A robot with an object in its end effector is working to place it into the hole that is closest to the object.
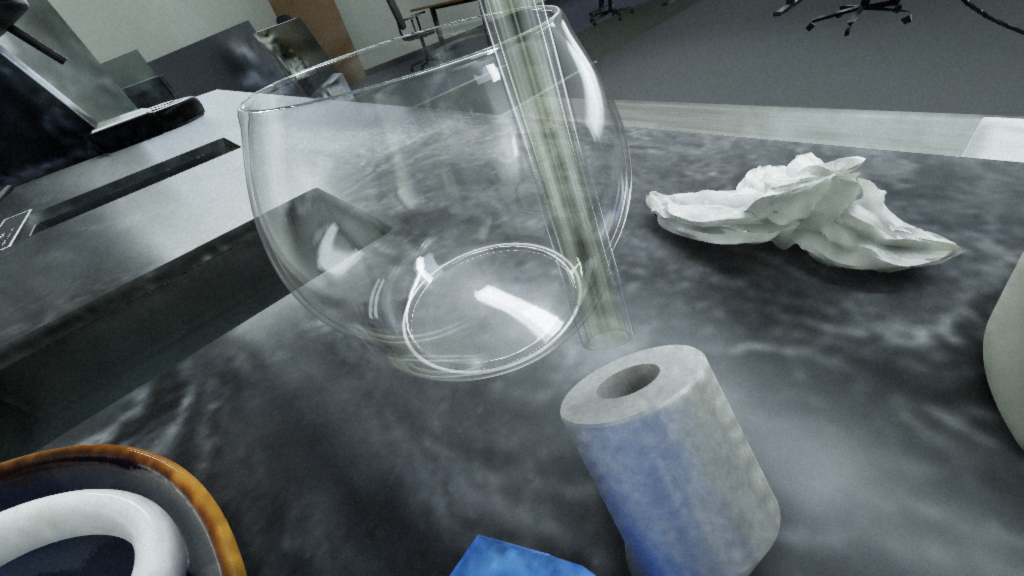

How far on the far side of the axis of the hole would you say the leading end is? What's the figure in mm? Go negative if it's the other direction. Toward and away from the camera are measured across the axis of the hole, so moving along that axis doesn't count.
-4
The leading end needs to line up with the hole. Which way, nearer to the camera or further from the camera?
Further
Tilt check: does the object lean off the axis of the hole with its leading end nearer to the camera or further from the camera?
Further
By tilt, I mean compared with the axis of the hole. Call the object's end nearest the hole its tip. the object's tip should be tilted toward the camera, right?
yes
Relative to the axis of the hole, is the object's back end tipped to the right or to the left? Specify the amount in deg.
Right, 10°
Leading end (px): (608,339)
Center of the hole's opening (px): (627,380)
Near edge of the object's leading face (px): (612,349)
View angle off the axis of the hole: 69°
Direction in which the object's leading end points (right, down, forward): [0.31, 0.94, 0.17]
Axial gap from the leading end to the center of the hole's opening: 10 mm
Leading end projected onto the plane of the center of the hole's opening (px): (631,386)
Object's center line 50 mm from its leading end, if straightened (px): (490,106)
